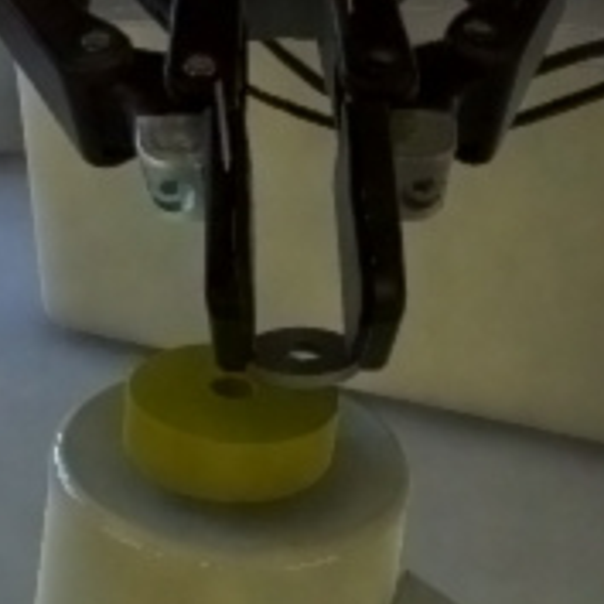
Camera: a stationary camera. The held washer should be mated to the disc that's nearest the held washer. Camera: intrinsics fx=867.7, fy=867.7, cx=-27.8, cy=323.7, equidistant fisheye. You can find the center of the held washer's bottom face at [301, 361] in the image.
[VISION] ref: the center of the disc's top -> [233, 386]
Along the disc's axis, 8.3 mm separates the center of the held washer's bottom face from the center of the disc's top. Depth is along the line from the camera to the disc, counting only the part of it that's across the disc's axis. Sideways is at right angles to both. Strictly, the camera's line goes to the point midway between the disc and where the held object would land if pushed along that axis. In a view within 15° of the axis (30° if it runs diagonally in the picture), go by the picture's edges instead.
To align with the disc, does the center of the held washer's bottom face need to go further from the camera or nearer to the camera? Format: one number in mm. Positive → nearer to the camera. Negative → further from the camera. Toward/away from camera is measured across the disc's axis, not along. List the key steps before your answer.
Lower end at [301, 361], disc at [233, 386]
Gap along the axis ≈ 8.3 mm
Pushed straight on, it lands at [296, 408]
Its miss has a component of 15.4 px nearer to the camera
Scale that way ≈ 2.87 px/mm
Offset = 15.4 / 2.87 = 5.4 mm
So: -5.4
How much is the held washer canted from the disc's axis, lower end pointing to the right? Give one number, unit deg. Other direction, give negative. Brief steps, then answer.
Lower end at [301, 361]
10 mm back along its center line: [302, 301]
If it were straight, that would be at [308, 301]
The difference has a component of 5.4 px to the left
At about 6.48 px/mm, that's 5.4 / 6.48 = 0.8 mm
Its back end leans asin(0.8 / 10) = 5° that way, so its lower end points to the right
So: 5
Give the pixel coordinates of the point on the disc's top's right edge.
[340, 397]
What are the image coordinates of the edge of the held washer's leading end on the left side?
[242, 360]
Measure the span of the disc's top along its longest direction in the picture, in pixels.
216 px
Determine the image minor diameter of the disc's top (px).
101 px
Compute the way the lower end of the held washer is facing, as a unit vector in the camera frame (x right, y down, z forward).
[0.12, 0.93, 0.35]
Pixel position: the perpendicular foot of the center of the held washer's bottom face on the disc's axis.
[237, 341]
